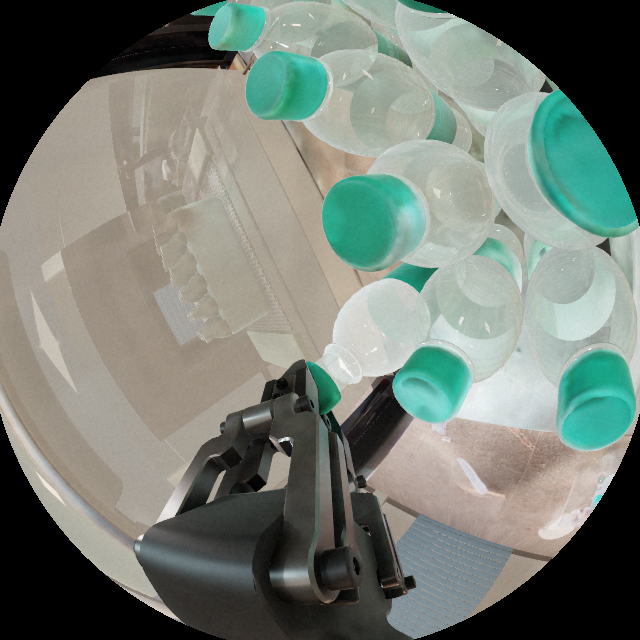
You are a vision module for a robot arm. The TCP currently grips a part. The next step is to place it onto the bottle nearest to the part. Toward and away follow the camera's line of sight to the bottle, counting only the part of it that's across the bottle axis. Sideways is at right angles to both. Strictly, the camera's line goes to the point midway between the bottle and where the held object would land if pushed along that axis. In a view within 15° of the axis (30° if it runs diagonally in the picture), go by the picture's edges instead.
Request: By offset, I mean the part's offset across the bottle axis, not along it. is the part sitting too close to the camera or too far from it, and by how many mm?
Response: too close to the camera, 7.4 mm
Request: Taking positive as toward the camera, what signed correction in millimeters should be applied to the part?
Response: -7.4 mm
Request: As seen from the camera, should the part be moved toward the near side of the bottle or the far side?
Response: far
